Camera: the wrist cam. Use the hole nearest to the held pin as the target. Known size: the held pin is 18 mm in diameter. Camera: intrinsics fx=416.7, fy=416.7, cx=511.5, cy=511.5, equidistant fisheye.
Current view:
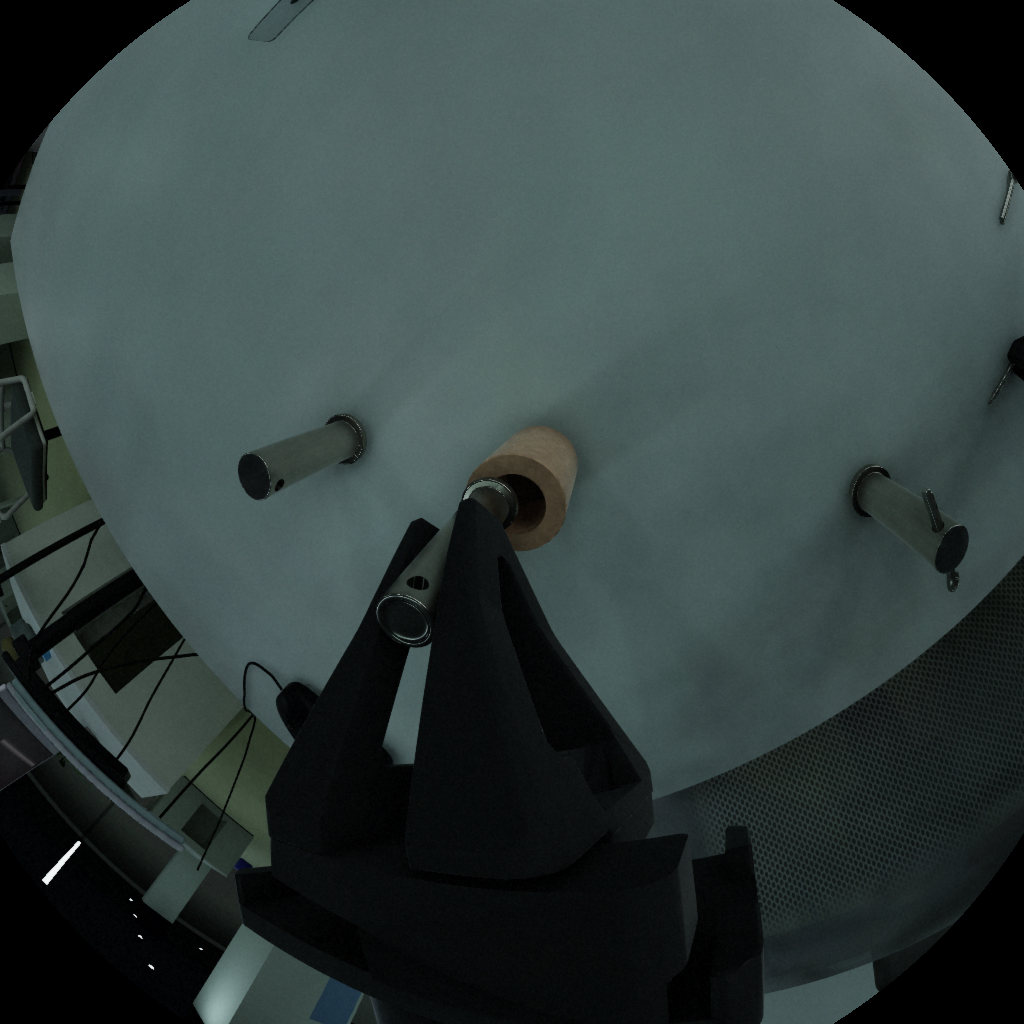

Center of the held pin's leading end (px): [490, 503]
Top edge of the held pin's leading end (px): [490, 476]
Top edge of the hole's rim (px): [514, 473]
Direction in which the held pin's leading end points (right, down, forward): [0.21, -0.37, 0.90]
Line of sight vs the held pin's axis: 26 deg
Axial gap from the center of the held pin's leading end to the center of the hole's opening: 0.3 mm
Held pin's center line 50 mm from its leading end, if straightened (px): [428, 585]
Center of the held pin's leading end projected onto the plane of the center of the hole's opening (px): [491, 503]
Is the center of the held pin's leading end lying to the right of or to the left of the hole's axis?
Left
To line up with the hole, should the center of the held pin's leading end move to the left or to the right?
Right
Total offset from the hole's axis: 7.4 mm
